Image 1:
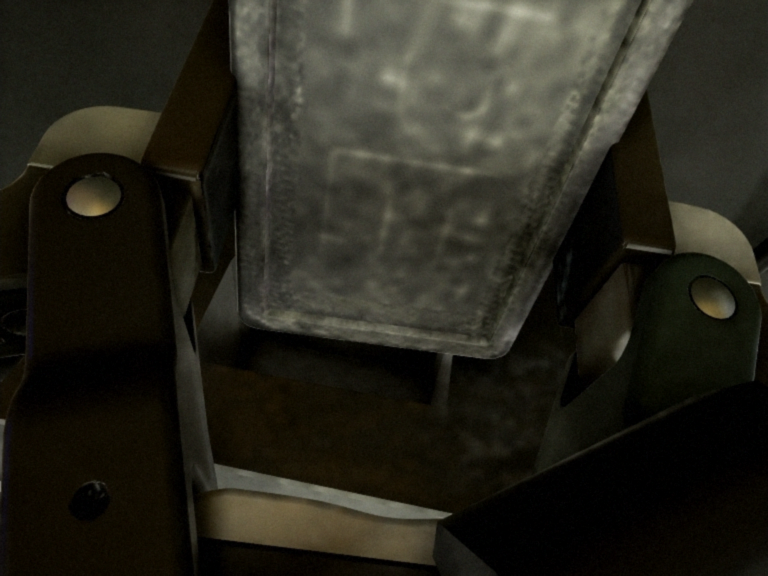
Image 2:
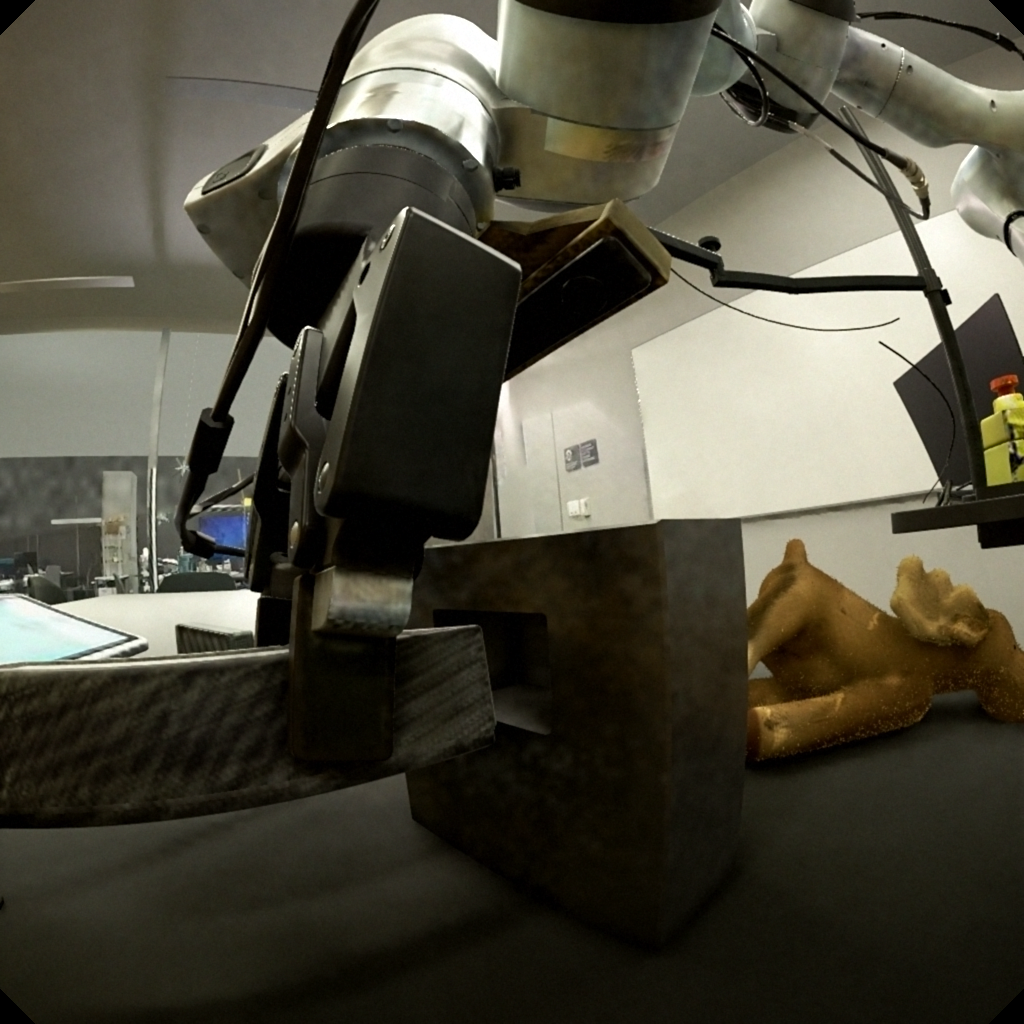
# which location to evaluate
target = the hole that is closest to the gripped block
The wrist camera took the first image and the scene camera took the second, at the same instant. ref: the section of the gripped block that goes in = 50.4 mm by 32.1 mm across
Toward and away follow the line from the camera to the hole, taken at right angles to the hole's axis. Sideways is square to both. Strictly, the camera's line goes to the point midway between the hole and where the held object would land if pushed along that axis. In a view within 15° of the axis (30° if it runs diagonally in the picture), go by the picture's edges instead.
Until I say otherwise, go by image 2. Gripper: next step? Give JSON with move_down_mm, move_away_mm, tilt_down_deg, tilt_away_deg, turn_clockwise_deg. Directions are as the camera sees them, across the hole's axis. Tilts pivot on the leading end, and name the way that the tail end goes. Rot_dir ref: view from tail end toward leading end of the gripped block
{"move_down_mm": -0.9, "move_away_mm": -8.9, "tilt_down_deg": 1, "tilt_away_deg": -3, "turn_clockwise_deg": 6}
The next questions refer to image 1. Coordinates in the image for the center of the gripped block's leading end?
(378,286)
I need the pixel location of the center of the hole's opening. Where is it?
(332,319)
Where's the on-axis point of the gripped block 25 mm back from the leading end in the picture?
(400,190)
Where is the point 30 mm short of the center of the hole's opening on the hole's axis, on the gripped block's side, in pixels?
(339,209)
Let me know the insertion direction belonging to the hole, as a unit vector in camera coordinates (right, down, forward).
[-0.10, 0.67, 0.73]
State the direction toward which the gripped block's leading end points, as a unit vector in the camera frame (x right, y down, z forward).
[-0.16, 0.66, 0.73]
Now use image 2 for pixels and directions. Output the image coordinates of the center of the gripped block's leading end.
(445,678)
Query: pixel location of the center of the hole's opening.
(485,665)
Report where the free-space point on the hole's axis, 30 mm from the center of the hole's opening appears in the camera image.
(395,686)
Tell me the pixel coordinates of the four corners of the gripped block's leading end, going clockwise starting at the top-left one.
(402,628), (485,624), (503,740), (416,717)
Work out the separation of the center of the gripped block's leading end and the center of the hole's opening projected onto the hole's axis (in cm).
0.89
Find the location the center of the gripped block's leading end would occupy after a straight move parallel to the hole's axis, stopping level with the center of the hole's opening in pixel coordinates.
(469,672)
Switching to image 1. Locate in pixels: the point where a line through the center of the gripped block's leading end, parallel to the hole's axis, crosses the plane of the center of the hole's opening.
(374,315)
